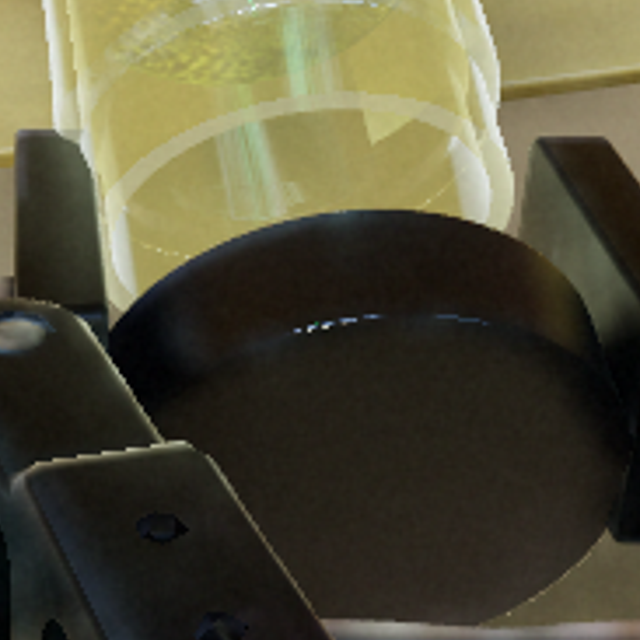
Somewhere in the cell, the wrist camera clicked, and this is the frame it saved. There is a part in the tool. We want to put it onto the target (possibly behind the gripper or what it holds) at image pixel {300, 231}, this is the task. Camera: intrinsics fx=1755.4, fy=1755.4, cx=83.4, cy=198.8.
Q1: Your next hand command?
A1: Tilt the part's tail end 11° away from the camera, pivoting on its leading end. Move the part 2.9 mm towards the camera. Then push it straight on.
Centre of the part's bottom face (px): (338, 396)
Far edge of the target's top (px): (323, 340)
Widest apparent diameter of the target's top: 434 px
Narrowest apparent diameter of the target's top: 245 px
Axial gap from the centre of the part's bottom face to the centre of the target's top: 15.6 mm
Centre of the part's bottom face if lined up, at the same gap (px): (331, 380)
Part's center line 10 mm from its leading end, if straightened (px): (360, 500)
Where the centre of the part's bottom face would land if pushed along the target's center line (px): (307, 248)
